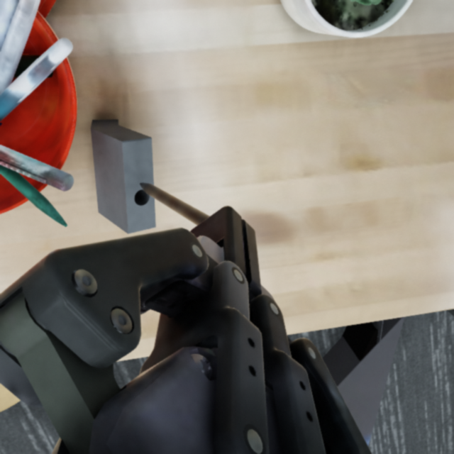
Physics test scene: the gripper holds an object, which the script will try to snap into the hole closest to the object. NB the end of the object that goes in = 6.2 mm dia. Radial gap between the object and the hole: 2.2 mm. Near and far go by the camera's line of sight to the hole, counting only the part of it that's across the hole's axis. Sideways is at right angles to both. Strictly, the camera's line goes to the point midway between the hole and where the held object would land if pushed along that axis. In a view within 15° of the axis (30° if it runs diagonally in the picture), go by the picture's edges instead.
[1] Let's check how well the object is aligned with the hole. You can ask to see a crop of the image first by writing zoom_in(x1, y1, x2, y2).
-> zoom_in(100, 130, 200, 230)
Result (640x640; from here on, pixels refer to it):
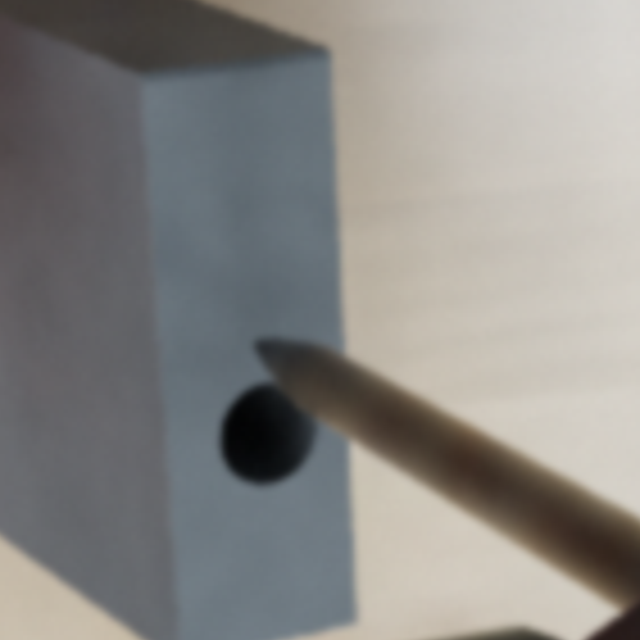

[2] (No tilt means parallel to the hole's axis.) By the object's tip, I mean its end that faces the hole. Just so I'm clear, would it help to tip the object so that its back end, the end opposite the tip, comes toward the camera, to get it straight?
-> No

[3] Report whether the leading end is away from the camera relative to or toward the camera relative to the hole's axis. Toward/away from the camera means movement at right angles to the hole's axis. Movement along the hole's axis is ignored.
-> Toward
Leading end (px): [262, 346]
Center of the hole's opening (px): [268, 433]
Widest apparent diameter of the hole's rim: 106 px
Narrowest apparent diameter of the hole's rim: 91 px
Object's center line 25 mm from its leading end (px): [326, 383]
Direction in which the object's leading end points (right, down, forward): [-0.38, -0.21, 0.90]
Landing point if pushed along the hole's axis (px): [251, 340]
